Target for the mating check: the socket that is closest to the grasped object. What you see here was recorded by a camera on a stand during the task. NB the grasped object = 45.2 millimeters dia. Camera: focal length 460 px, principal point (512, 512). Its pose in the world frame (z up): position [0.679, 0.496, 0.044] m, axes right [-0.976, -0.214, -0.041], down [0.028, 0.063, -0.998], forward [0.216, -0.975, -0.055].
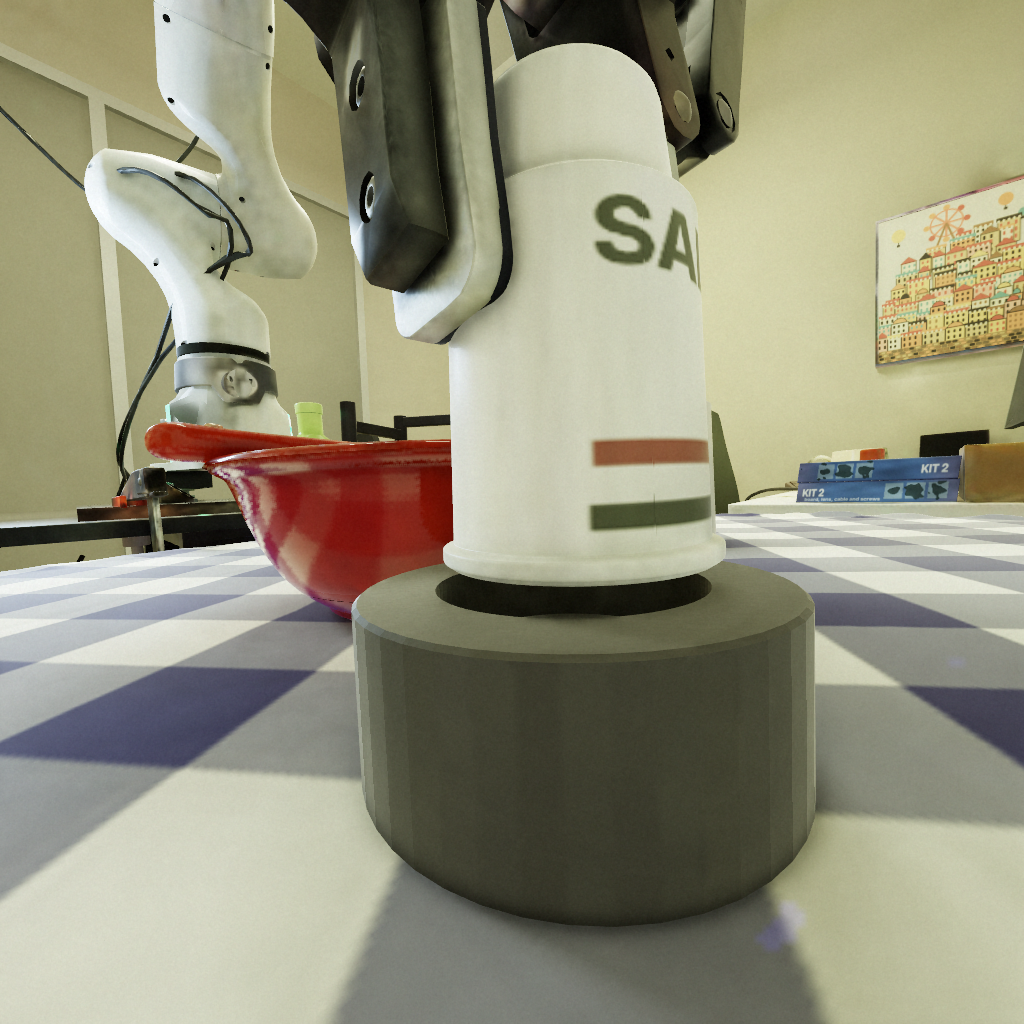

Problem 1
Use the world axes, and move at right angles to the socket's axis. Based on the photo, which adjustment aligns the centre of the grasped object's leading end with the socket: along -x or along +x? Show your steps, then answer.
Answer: Move right ≈ -1.9 mm, along [-1.00, -0.09, 0.00]
Move farther from the camera ≈ 2.0 mm, along [0.09, -1.00, 0.00]
x: -1.9 × -1.0 + 2.0 × 0.09 = 2.1 mm
Answer: +x

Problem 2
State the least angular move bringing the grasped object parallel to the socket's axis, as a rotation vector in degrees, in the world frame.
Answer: [1, 0, 0]

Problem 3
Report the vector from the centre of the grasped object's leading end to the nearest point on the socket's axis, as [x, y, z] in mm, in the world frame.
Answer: [2.0, -1.8, 0.0]

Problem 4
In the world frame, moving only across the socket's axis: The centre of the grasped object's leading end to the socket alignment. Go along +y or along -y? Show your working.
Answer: Move right ≈ -1.9 mm, along [-1.00, -0.09, 0.00]
Move farther from the camera ≈ 2.0 mm, along [0.09, -1.00, 0.00]
y: -1.9 × -0.09 + 2.0 × -1.0 = -1.8 mm
Answer: -y

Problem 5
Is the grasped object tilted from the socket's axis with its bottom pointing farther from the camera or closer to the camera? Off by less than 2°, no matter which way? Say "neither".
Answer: neither
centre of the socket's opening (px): (568, 580)
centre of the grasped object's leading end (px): (578, 557)
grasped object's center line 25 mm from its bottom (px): (573, 408)
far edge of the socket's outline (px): (569, 559)
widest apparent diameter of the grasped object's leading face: 282 px
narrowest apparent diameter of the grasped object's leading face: 50 px
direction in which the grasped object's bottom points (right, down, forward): [0.04, 1.00, 0.07]

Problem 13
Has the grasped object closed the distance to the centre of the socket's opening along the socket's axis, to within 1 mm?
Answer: no
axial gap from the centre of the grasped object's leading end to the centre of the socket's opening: 4.2 mm
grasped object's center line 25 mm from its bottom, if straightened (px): (573, 408)
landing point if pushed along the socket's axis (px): (579, 582)
